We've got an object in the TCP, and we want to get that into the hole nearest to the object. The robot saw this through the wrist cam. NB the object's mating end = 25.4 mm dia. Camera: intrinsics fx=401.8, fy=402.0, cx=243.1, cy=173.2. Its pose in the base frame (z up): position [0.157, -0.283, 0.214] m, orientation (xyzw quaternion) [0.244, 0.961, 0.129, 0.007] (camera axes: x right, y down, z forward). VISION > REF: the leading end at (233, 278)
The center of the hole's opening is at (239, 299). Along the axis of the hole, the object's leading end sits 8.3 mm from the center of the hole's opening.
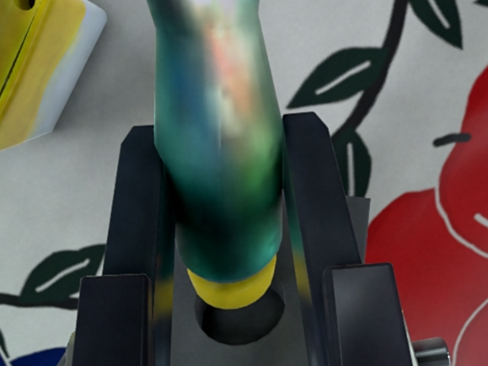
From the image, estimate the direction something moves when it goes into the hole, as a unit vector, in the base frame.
[0.28, 0.86, -0.43]
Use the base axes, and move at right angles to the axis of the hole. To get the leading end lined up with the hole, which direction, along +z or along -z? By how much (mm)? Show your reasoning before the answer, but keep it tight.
Move right ≈ 0.1 mm, along [-0.96, 0.27, -0.10]
Move farther from the camera ≈ -2.1 mm, along [-0.03, -0.44, -0.90]
z: 0.1 × -0.1 + -2.1 × -0.9 = 1.9 mm
=> 1.9 mm +z
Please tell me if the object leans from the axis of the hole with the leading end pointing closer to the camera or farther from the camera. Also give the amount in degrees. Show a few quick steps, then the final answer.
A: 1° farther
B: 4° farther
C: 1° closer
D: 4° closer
If it were straight, the object would be seen about 36° from end-on
It's seen about 40° from end-on
Its back end leans 40 - 36 = 4° farther from the camera, so its leading end points closer to the camera
=> D
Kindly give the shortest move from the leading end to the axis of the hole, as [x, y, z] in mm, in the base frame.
[0.0, 0.9, 1.8]
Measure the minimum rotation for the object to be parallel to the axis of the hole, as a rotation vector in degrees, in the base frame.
[-4, 2, 2]
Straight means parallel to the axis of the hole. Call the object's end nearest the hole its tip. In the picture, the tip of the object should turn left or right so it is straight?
right
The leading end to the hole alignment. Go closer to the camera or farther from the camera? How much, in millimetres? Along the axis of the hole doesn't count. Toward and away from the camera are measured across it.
2.1 mm closer
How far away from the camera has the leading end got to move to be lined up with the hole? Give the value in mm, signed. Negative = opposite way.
-2.1
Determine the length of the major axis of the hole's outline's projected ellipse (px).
94
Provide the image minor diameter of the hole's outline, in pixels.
82
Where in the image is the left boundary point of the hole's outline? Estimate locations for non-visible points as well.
(193, 312)
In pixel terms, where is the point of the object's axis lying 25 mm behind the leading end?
(222, 213)
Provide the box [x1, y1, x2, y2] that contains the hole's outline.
[194, 260, 285, 345]
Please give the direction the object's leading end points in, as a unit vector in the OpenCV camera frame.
[0.10, 0.80, 0.59]
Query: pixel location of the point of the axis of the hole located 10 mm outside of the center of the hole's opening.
(234, 280)
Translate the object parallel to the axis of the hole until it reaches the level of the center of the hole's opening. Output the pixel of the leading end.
(237, 293)
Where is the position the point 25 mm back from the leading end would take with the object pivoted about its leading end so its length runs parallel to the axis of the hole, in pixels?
(218, 219)
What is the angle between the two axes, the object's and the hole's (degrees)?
5
